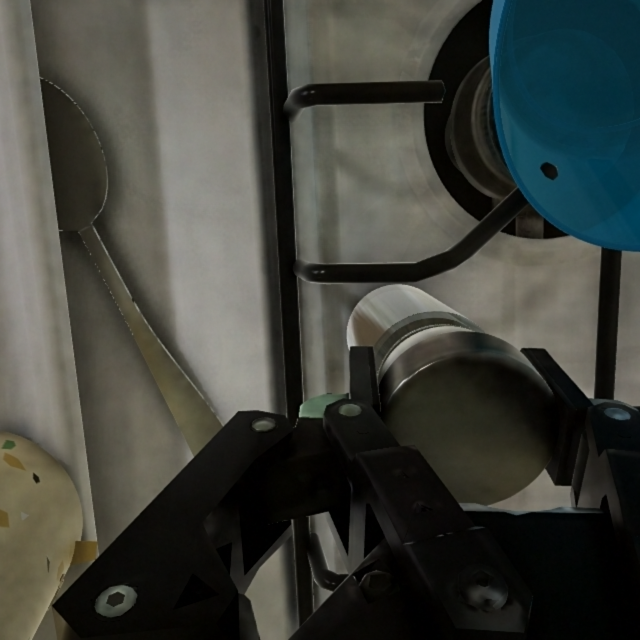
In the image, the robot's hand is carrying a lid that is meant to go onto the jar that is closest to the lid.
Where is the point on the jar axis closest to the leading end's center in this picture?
(455, 407)
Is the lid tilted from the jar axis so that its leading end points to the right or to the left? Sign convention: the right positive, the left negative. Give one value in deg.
2
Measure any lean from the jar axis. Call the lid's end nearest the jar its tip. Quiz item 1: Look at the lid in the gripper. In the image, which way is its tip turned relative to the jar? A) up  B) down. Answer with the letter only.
A
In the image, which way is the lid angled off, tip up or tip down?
Tip up
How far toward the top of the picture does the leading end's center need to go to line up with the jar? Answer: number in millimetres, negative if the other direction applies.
0
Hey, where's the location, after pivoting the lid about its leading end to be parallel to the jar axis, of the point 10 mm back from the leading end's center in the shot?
(467, 420)
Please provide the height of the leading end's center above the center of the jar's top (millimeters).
6 mm
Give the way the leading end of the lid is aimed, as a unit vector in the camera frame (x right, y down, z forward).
[0.02, -0.35, 0.94]
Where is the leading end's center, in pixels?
(456, 407)
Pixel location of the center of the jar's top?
(449, 400)
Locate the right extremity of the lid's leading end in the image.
(540, 408)
